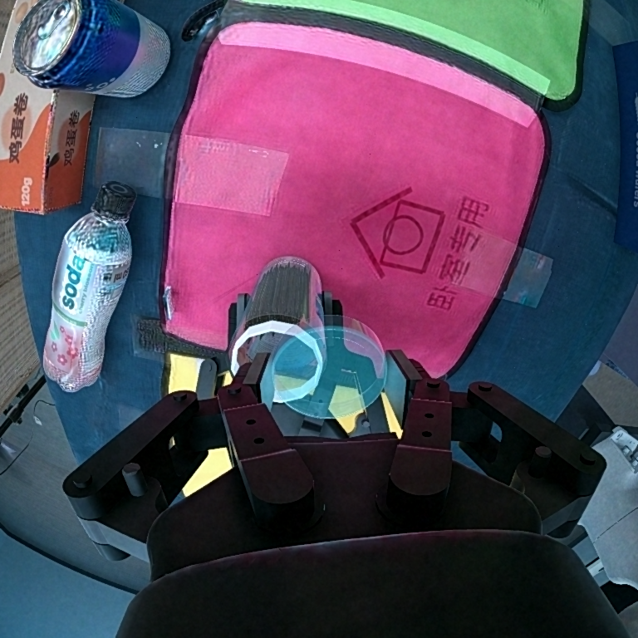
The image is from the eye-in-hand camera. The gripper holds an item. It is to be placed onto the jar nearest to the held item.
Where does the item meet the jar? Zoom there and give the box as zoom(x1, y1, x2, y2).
zoom(210, 190, 530, 510)
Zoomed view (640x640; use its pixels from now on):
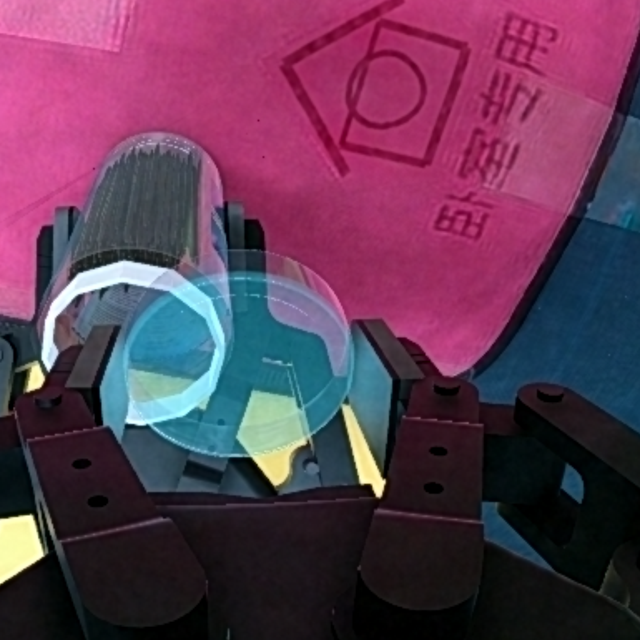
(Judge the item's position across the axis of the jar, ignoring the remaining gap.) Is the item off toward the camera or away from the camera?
toward the camera
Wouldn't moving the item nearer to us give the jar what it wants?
No
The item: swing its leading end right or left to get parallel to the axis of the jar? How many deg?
0°
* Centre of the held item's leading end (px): (237, 346)
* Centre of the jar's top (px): (131, 357)
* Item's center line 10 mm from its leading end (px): (239, 371)
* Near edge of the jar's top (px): (131, 278)
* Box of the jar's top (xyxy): [41, 278, 223, 425]
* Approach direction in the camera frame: [-0.01, -0.47, 0.88]
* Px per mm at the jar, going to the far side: 3.1
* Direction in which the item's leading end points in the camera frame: [-0.02, -0.48, 0.88]
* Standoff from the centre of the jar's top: 5.7 mm
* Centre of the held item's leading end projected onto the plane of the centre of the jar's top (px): (236, 333)
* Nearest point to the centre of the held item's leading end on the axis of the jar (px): (129, 371)
